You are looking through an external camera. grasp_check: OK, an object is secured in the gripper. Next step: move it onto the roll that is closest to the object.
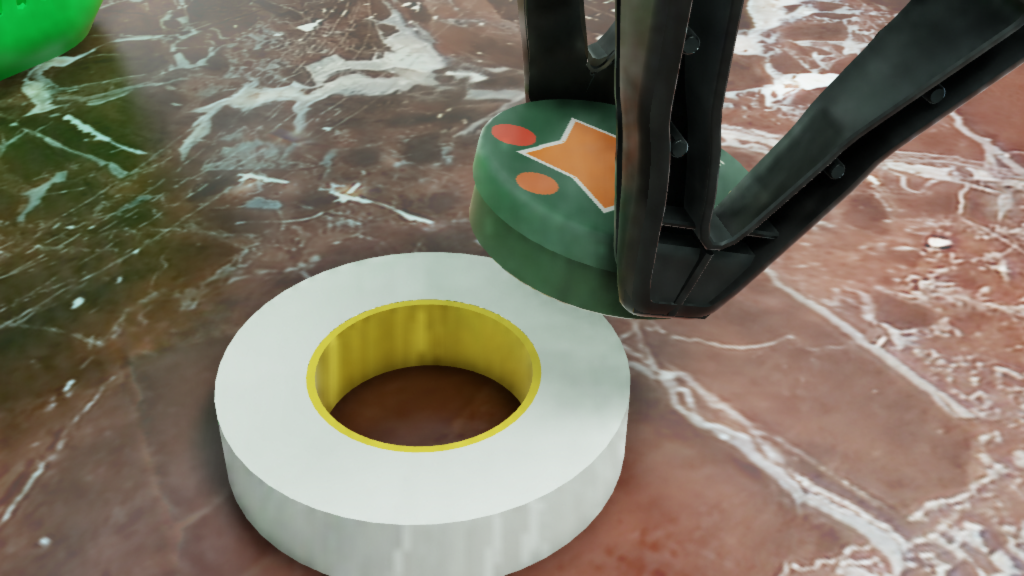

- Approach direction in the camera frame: [-0.01, 0.80, 0.60]
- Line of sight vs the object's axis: 61°
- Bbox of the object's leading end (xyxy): [468, 173, 733, 323]
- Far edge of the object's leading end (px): (593, 177)
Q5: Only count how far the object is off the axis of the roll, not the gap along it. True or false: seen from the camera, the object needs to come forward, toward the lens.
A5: True
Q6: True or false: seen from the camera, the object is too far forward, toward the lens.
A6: False
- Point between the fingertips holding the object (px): (613, 201)
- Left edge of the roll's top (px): (217, 367)
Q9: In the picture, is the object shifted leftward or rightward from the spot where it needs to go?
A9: It's shifted rightward.
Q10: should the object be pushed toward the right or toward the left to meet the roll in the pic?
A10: toward the left
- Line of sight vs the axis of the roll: 50°
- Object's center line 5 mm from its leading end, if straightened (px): (603, 217)
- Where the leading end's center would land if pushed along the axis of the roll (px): (594, 347)
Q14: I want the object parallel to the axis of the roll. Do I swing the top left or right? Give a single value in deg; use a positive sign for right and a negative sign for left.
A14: -12
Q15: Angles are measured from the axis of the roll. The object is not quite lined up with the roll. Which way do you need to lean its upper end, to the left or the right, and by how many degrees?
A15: To the left, 12°
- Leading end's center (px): (601, 242)
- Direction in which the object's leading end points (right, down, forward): [-0.22, 0.82, 0.53]
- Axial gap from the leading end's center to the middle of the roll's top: 23 mm
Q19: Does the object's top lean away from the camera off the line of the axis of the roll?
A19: Yes
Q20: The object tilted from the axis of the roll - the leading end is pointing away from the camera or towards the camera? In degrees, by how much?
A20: 4° towards
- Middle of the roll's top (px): (424, 369)
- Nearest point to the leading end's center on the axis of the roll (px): (419, 264)
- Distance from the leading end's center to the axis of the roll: 31 mm
